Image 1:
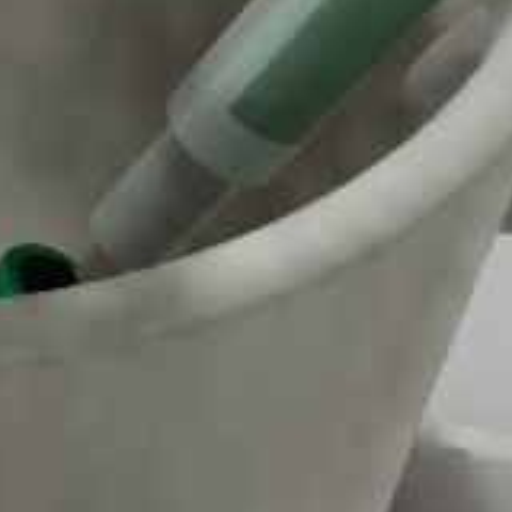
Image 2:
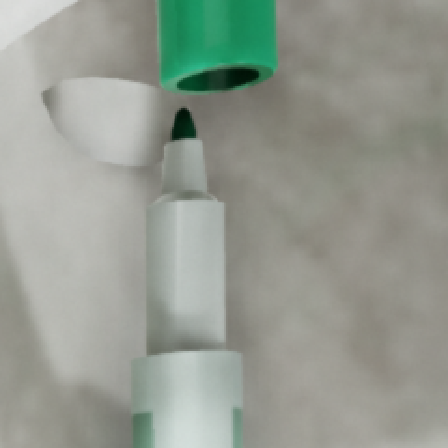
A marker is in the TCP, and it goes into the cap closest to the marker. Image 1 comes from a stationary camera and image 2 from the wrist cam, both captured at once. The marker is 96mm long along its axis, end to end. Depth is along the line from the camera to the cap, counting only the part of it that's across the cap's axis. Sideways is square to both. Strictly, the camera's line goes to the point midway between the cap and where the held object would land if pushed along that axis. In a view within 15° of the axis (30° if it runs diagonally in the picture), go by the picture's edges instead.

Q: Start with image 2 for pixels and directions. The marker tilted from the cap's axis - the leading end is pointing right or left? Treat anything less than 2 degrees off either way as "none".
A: none
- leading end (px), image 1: [71, 300]
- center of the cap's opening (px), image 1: [54, 287]
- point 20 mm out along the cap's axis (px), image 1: [189, 133]
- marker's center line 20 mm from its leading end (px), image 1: [210, 147]
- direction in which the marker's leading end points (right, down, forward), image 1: [-0.45, 0.62, 0.64]
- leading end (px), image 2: [183, 107]
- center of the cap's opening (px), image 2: [218, 79]
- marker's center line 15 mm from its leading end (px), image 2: [184, 283]
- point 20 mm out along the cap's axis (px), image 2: [224, 314]
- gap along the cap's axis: 0.002 m
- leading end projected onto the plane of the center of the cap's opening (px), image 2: [182, 83]
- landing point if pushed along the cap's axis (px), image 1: [58, 315]
